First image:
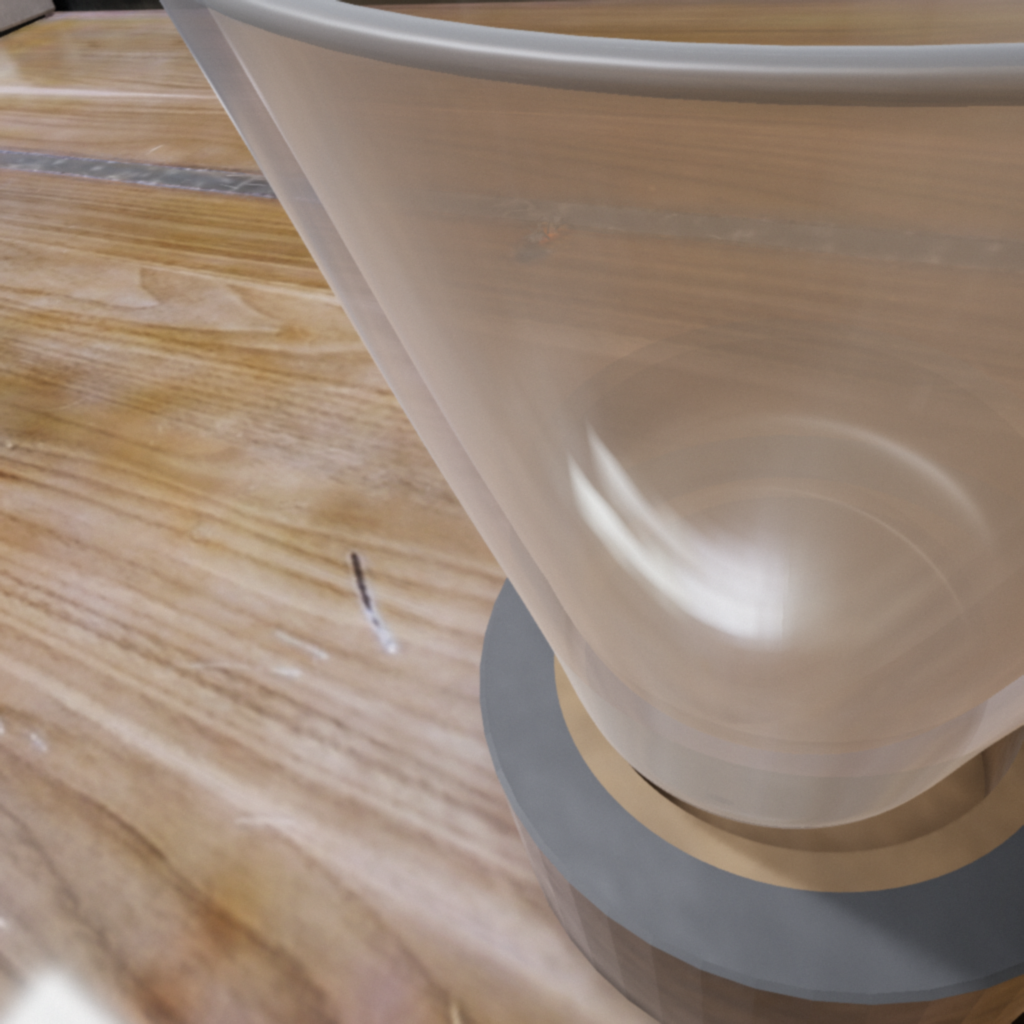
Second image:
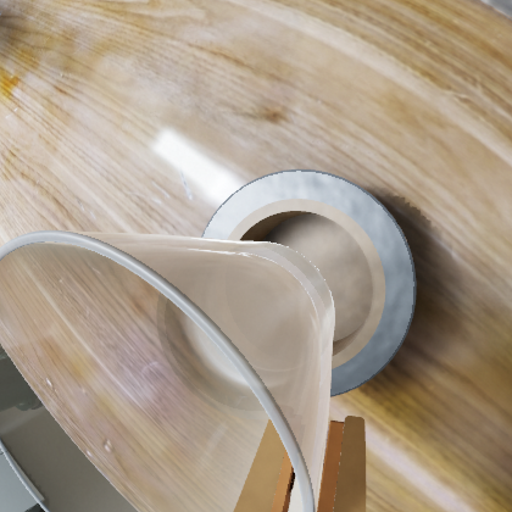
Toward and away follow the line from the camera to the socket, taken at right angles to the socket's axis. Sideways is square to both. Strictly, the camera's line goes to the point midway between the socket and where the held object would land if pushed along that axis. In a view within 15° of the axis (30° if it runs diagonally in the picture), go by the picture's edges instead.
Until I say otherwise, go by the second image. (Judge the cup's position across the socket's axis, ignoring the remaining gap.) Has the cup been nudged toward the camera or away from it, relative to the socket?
Away from it

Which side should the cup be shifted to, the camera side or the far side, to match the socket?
The camera side, 10.4 mm.

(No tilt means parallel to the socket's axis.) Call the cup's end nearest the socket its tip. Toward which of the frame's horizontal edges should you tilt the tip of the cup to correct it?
Toward the bottom edge

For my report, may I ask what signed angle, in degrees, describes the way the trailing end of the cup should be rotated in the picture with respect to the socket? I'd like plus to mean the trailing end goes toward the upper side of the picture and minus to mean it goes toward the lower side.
+6°

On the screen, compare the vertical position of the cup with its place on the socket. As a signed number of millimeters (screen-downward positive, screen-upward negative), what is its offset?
+2.5 mm

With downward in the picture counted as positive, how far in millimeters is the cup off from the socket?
+2.5 mm
